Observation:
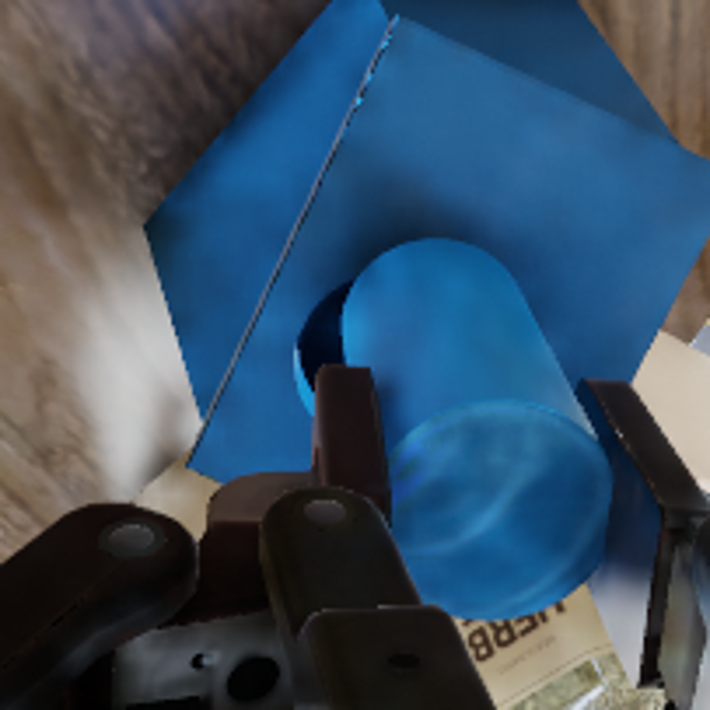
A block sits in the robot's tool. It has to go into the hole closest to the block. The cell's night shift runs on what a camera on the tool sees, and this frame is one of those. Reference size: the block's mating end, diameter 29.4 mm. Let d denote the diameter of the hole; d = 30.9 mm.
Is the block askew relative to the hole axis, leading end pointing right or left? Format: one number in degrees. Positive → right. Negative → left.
-2.7

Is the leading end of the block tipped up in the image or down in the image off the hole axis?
Up

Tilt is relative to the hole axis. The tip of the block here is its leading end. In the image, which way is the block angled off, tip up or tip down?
Tip up

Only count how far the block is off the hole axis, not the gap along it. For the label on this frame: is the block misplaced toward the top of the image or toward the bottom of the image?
Top

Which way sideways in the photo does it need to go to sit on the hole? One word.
left
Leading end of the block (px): (432, 323)
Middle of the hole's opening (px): (387, 364)
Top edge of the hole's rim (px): (388, 272)
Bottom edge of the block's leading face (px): (429, 406)
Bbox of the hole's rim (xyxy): [294, 273, 481, 454]
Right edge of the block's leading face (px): (524, 323)
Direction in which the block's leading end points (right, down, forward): [0.01, -0.32, 0.95]
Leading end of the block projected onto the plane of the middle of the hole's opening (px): (430, 317)
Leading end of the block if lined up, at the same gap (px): (388, 372)
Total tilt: 11.1°
